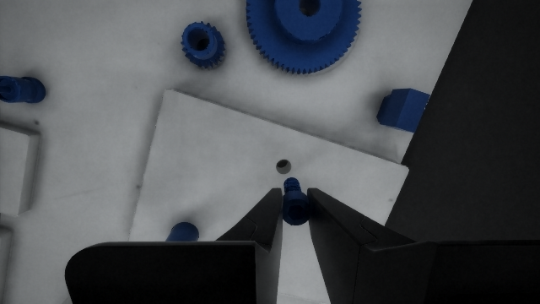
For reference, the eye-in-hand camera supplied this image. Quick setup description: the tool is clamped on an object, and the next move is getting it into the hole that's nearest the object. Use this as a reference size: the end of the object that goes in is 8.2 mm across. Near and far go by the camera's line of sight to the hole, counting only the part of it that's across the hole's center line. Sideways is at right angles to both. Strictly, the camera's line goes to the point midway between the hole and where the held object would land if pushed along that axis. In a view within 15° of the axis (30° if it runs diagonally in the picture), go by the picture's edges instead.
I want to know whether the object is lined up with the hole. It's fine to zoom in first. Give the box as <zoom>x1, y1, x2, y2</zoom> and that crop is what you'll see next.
<zoom>240, 140, 340, 240</zoom>
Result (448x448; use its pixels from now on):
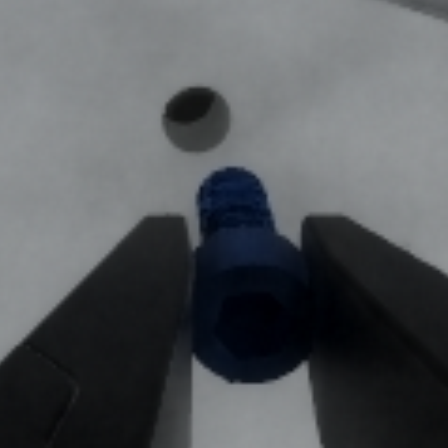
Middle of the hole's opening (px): (197,120)
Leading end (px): (230,197)
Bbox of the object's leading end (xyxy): [196, 164, 265, 228]
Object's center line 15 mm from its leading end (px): (242,257)
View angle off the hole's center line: 17°
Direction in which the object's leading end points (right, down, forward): [0.00, -0.29, 0.96]
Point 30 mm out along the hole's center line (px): (234,198)
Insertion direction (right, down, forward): [-0.08, -0.21, 0.97]
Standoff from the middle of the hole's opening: 17 mm
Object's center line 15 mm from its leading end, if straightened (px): (254,246)
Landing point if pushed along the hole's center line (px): (209,153)
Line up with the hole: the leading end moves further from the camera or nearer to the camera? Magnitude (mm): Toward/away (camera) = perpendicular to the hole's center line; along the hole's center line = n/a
5 mm nearer
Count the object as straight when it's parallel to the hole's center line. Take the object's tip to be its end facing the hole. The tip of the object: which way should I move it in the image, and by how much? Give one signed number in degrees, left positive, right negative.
6°
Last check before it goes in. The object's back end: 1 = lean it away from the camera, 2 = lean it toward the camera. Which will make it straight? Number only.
2
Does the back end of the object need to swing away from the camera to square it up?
No
